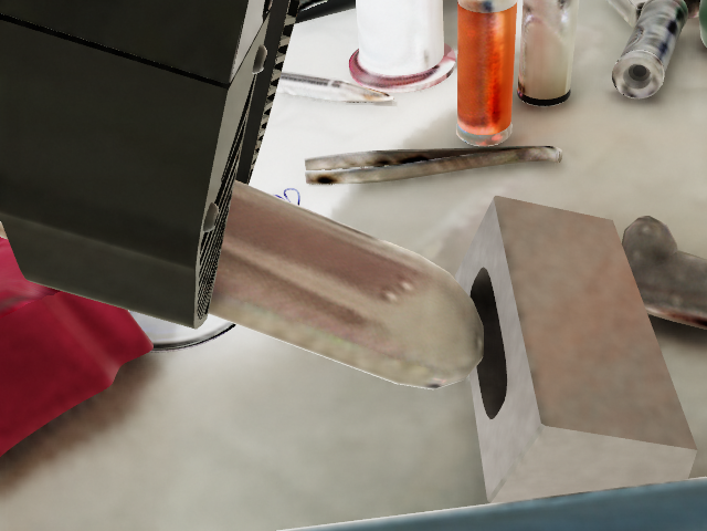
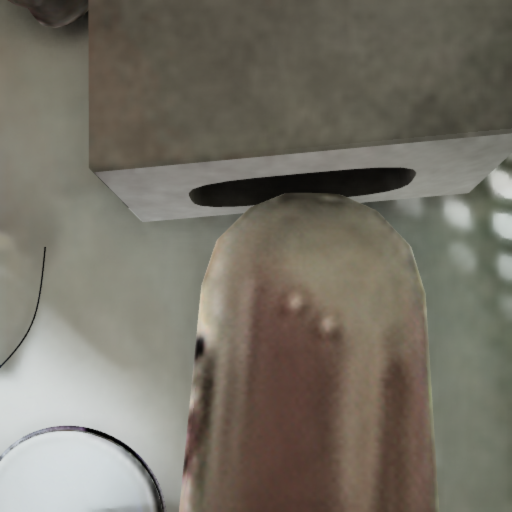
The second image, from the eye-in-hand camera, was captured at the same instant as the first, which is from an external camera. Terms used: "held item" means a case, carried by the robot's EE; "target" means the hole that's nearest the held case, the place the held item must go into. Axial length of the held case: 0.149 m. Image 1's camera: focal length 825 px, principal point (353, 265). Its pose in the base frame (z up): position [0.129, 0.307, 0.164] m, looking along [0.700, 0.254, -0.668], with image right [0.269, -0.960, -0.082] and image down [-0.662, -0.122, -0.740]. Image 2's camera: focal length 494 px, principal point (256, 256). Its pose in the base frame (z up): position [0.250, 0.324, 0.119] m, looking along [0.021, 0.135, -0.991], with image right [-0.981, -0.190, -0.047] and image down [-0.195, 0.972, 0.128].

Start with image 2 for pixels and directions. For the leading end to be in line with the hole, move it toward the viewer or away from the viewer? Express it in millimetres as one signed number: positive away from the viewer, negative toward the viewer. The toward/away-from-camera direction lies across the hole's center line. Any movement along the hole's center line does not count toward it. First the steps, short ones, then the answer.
Image 2: leading end at (312, 197), hole at (301, 188)
Image 1: leading end at (480, 343), hole at (486, 338)
Let g be the gap along the axis, d the offset away from image 2's camera, and s the offset to the right in image 2
s ≈ 1.8 mm
In image 2 it looks 1.6 mm out along the axis: 0.94 g + 0.34 d = 1.6
In image 1 it looks 1.1 mm across the axis (down is positive): 0.75 d + 0.66 s = 1.1
Solving: g = 1.7 mm, d = -0.1 mm
Final answer: 0.1
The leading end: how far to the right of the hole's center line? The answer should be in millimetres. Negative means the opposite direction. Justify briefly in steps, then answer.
Leading end at (312, 197), hole at (301, 188)
Gap along the axis ≈ 1.7 mm
Pushed straight in, it lands at (311, 187)
Its miss has a component of 10.9 px to the right
Scale that way ≈ 6.08 px/mm
Offset = 10.9 / 6.08 = 1.8 mm
Final answer: 1.8
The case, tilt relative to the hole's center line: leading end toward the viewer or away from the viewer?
Away
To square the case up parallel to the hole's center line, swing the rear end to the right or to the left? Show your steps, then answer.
Leading end at (312, 197)
30 mm back along its center line: (309, 384)
If it were straight, that would be at (332, 384)
The difference has a component of 23.1 px to the left
At about 6.82 px/mm, that's 23.1 / 6.82 = 3.4 mm
Its rear end leans asin(3.4 / 30) = 7° that way, so its leading end points to the right
Final answer: Right
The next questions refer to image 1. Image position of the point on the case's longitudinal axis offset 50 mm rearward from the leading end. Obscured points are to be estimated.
(252, 254)
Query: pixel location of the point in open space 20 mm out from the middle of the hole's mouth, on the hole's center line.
(394, 322)
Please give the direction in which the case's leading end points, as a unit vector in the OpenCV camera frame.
[0.91, 0.36, 0.18]
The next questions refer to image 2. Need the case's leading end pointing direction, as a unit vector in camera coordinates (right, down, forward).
[0.06, -0.94, 0.34]
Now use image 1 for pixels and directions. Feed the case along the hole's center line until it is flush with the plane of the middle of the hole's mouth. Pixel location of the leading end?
(488, 344)
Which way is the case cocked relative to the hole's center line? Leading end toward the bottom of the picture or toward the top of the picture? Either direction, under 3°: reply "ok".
Down
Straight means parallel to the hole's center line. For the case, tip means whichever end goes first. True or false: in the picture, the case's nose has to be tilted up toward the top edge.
True
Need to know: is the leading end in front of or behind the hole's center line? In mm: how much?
In front, 1.4 mm
